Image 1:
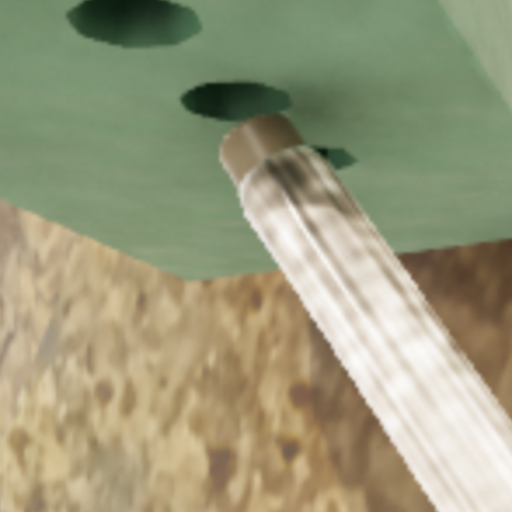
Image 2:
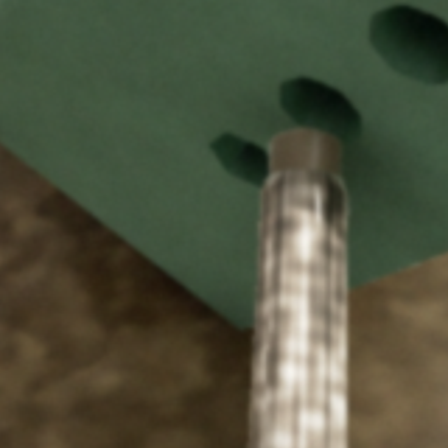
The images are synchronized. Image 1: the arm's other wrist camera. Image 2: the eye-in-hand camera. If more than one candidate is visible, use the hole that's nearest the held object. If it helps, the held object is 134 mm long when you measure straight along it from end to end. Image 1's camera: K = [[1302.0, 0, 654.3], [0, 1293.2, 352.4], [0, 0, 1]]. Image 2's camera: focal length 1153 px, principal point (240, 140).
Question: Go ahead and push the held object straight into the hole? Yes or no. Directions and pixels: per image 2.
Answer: No. Tilt the held object's rear end 28° left and 7° towards the camera, pivoting on its leading end. Move the held object 1.8 mm towards the camera. Then push it straight in.
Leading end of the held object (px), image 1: (250, 132)
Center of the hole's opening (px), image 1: (236, 101)
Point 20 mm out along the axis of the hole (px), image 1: (247, 284)
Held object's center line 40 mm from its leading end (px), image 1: (452, 432)
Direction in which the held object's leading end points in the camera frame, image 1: [-0.57, -0.80, 0.20]
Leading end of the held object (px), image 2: (305, 135)
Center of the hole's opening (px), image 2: (320, 111)
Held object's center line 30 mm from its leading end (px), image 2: (299, 386)
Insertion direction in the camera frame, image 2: [0.48, -0.72, 0.50]
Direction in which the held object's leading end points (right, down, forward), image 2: [0.05, -0.93, 0.36]
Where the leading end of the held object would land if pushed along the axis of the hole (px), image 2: (316, 118)
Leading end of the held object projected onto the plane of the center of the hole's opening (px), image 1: (248, 106)

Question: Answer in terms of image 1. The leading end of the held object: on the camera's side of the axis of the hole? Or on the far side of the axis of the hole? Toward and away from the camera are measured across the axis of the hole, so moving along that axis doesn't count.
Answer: Far side

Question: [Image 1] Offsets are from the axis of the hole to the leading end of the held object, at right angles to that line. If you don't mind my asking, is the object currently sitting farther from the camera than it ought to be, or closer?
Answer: farther

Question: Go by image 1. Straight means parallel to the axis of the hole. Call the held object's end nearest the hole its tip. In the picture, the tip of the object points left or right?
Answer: left
